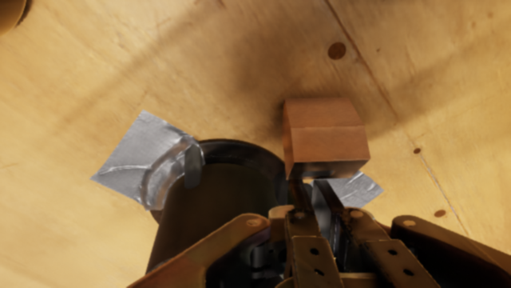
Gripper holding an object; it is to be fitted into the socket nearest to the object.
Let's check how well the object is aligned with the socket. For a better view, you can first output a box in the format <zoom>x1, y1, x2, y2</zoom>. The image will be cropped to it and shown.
<zoom>260, 120, 370, 230</zoom>
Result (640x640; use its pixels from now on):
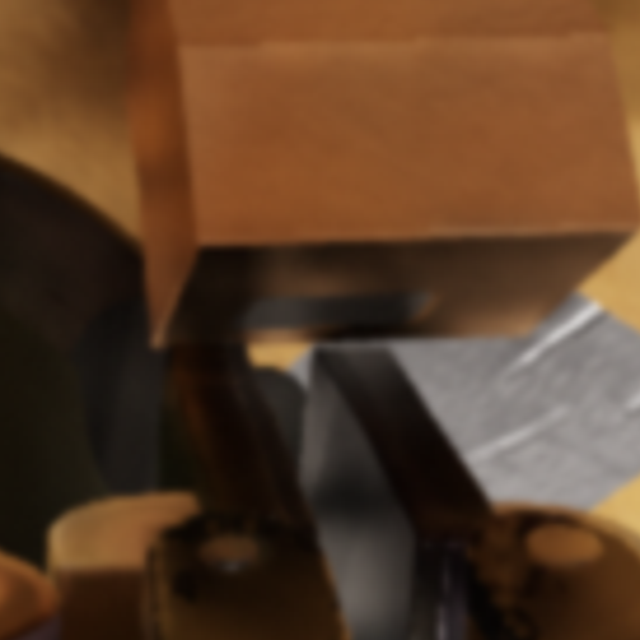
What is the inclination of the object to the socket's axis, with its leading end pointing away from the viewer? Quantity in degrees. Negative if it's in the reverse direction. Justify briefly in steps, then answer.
Leading end at [256, 367]
10 mm back along its center line: [261, 472]
If it were straight, that would be at [267, 471]
The difference has a component of 0.1 px away from the viewer
At about 2.21 px/mm, that's 0.1 / 2.21 = 0.0 mm
Its back end leans asin(0.0 / 10) = 0° that way
Answer: 0
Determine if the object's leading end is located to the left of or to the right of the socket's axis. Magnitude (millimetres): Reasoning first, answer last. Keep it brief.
Leading end at [256, 367], socket at [335, 311]
Gap along the axis ≈ 1.9 mm
Pushed straight in, it lands at [254, 348]
Its miss has a component of 84.6 px to the left
Scale that way ≈ 10.98 px/mm
Offset = 84.6 / 10.98 = 7.7 mm
Answer: left, 7.7 mm
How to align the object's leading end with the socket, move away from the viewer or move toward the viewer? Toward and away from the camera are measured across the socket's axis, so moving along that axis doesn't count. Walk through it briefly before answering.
Leading end at [256, 367], socket at [335, 311]
Gap along the axis ≈ 1.9 mm
Pushed straight in, it lands at [254, 348]
Its miss has a component of 29.0 px away from the viewer
Scale that way ≈ 2.93 px/mm
Offset = 29.0 / 2.93 = 9.9 mm
Answer: toward
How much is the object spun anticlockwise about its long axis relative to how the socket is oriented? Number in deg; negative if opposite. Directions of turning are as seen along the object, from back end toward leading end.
-13
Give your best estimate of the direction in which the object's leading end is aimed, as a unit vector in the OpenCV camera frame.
[0.01, -0.93, 0.37]
